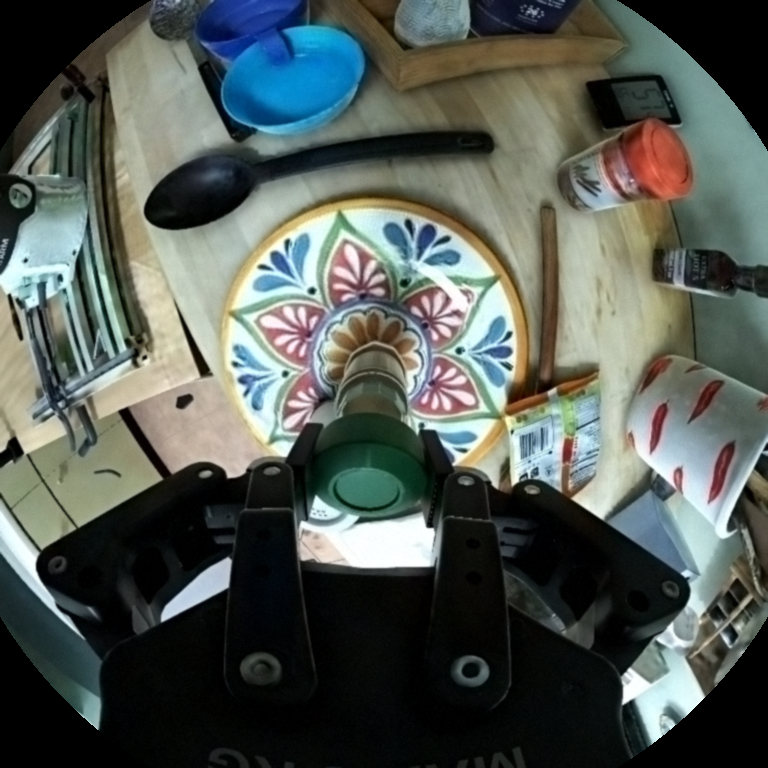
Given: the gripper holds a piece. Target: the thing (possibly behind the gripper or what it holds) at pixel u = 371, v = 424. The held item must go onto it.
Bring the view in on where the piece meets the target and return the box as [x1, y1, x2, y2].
[270, 330, 490, 550]
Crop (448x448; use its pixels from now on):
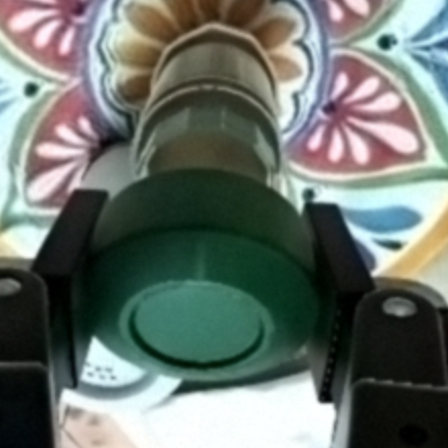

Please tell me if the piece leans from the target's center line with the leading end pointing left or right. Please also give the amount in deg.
0°

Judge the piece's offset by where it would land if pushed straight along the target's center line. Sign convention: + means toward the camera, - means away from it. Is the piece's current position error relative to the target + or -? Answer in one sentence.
The error is +.

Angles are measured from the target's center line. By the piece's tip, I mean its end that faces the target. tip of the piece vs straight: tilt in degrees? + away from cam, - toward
-13°

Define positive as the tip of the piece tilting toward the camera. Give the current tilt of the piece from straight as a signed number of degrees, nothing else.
13

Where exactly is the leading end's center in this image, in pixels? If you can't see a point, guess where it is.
[202, 252]

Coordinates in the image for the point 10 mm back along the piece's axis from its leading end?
[199, 293]

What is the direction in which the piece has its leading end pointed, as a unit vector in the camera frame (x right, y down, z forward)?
[0.02, -0.53, 0.85]

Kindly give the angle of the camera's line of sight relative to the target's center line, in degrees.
27

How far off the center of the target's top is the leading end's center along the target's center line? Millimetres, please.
35.5 mm

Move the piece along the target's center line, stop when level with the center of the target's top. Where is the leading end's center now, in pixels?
[208, 171]
